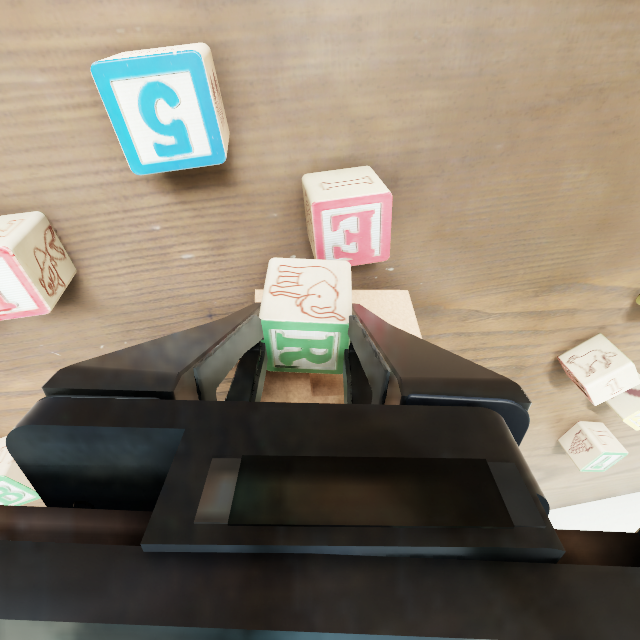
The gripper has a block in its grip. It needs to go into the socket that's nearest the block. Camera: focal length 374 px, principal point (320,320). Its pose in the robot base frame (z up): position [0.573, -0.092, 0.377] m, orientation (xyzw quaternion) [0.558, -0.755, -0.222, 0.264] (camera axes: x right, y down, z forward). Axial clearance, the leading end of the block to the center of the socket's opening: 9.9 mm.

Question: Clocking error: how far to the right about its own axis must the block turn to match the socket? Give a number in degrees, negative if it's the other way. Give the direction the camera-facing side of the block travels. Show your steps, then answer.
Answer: Across its leading end, its midline runs from (270,339) to (344,342)
Matched to the socket, that would run from (270,344) to (344,338)
So it's rolled about 9° to the left
Final answer: 9
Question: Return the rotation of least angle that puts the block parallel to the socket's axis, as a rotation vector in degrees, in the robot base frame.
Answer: [-1, -8, -6]
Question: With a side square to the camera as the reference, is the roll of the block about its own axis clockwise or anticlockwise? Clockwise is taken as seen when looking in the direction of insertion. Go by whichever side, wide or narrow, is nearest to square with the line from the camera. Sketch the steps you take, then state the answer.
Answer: Across its leading end, its midline runs from (270,339) to (344,342)
Square to the camera, that would run from (270,341) to (344,341)
So it's rolled about 3° clockwise
Final answer: clockwise
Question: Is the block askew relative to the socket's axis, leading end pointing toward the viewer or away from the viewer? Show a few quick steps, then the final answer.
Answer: Leading end at (307,341)
30 mm back along its center line: (307,287)
If it were straight, that would be at (318,296)
The difference has a component of 5.6 px away from the viewer
At about 2.39 px/mm, that's 5.6 / 2.39 = 2.3 mm
Its back end leans asin(2.3 / 30) = 4° that way, so its leading end points toward the viewer
Final answer: toward
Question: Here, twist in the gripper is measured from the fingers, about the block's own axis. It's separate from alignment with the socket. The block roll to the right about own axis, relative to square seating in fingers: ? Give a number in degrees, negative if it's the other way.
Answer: 0
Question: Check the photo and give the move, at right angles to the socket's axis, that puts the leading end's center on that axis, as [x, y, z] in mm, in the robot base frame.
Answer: [-7.0, -15.1, 3.7]
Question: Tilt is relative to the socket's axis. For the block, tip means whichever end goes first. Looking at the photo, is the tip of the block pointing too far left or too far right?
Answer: It's pointing too far right.
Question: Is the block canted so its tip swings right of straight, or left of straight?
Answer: Right
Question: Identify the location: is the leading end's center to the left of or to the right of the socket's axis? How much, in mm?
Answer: left, 16.8 mm
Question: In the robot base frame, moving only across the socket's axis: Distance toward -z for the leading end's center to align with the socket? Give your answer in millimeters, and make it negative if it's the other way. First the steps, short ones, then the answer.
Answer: Move to the right ≈ 16.8 mm, along [-0.44, -0.81, 0.39]
Move away from the viewer ≈ 3.2 mm, along [0.13, -0.48, -0.87]
z: 16.8 × 0.39 + 3.2 × -0.87 = 3.8 mm
Final answer: -3.8
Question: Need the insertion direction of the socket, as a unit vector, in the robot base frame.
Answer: [-0.89, 0.33, -0.32]
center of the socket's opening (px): (344,360)
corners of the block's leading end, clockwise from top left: (274,311), (344,314), (344,375), (265,371)
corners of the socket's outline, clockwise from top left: (304,329), (372,328), (386,392), (311,396)
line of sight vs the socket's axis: 30°
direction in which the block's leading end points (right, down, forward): [-0.03, 0.64, 0.77]
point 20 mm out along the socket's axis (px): (355,336)
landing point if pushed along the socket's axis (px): (304,352)
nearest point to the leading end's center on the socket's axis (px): (349,349)
